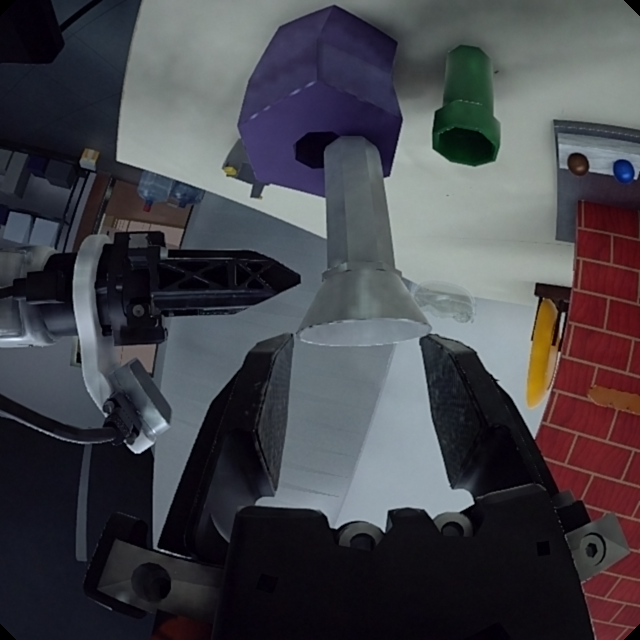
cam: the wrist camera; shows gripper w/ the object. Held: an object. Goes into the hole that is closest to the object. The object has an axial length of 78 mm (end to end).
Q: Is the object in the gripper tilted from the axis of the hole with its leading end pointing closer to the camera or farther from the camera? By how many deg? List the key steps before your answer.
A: If it were straight, the object would be seen about 47° from end-on
It's seen about 45° from end-on
Its rear end leans 47 - 45 = 2° closer to the camera, so its leading end points farther from the camera
Answer: farther, 2°
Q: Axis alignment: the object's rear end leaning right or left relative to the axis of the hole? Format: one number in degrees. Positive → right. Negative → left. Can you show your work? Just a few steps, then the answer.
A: Leading end at (350, 152)
50 mm back along its center line: (359, 255)
If it were straight, that would be at (358, 257)
The difference has a component of 1.0 px right
At about 2.86 px/mm, that's 1.0 / 2.86 = 0.3 mm
Its rear end leans asin(0.3 / 50) = 0° that way
Answer: 0
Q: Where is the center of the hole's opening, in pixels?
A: (321, 151)
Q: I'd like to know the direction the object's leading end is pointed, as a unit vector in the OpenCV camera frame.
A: [-0.01, -0.97, 0.24]
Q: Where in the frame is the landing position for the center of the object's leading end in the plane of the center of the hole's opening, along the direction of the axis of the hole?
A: (350, 151)
